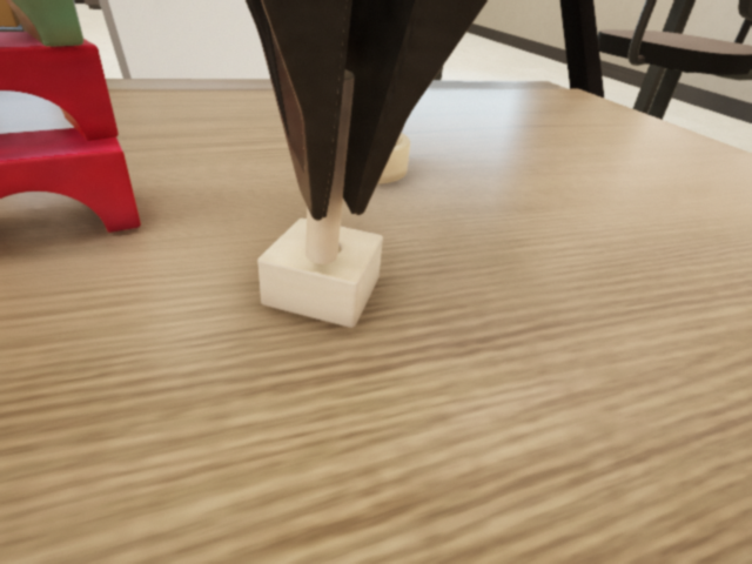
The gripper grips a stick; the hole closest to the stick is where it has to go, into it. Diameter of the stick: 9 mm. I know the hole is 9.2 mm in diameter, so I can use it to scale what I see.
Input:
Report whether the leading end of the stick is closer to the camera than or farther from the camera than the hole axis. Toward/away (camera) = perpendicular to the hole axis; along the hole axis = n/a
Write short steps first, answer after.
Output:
Leading end at [321, 255], hole at [326, 246]
Gap along the axis ≈ 3.2 mm
Pushed straight in, it lands at [321, 265]
Its miss has a component of 18.8 px closer to the camera
Scale that way ≈ 1.81 px/mm
Offset = 18.8 / 1.81 = 10.4 mm
Final answer: closer
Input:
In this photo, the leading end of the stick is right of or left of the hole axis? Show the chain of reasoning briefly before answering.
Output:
Leading end at [321, 255], hole at [326, 246]
Gap along the axis ≈ 3.2 mm
Pushed straight in, it lands at [321, 265]
Its miss has a component of 4.7 px left
Scale that way ≈ 3.44 px/mm
Offset = 4.7 / 3.44 = 1.4 mm
Final answer: left
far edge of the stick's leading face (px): [321, 245]
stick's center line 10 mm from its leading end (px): [323, 225]
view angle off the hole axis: 59 degrees
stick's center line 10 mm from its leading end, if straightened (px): [321, 223]
